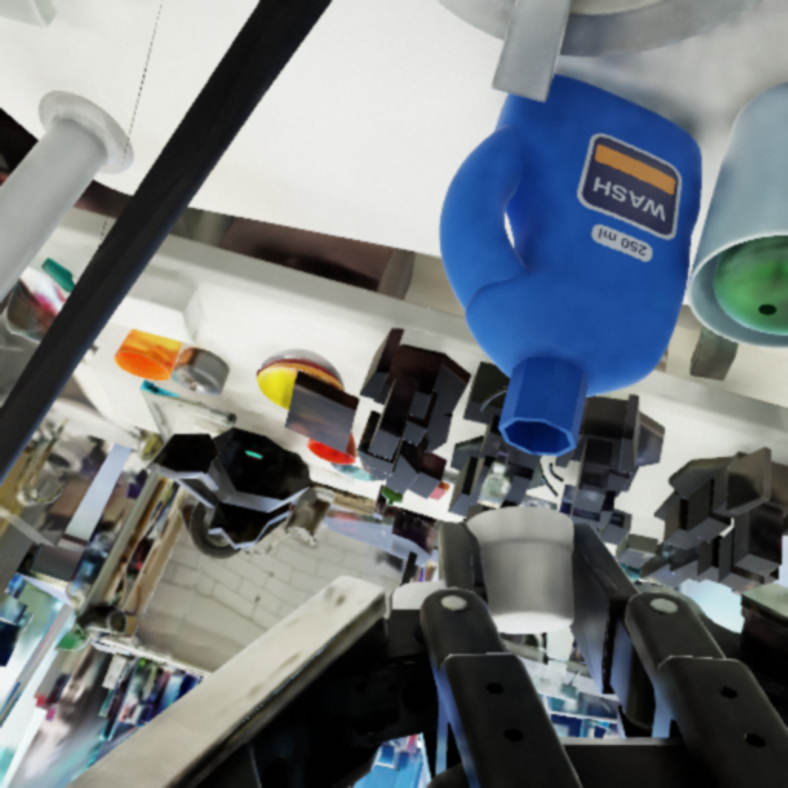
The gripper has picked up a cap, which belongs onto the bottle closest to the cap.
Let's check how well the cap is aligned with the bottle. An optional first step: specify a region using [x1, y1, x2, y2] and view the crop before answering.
[360, 340, 730, 710]
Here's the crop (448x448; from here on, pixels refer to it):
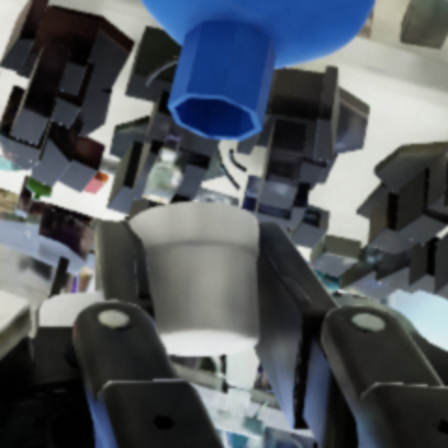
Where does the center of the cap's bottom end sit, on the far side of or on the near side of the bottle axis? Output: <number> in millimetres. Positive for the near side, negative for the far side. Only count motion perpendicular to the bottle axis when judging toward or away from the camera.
0
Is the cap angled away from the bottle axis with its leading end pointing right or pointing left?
Left
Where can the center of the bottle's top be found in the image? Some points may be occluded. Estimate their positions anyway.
(214, 117)
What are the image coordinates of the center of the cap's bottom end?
(191, 225)
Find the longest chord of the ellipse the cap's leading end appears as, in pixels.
130 px
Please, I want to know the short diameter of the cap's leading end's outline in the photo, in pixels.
46 px
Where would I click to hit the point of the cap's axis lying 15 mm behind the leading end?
(197, 301)
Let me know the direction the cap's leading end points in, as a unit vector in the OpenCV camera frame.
[0.03, -0.85, 0.52]
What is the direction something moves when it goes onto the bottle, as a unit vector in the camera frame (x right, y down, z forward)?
[0.29, -0.83, 0.47]
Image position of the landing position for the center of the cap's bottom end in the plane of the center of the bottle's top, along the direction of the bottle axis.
(215, 118)
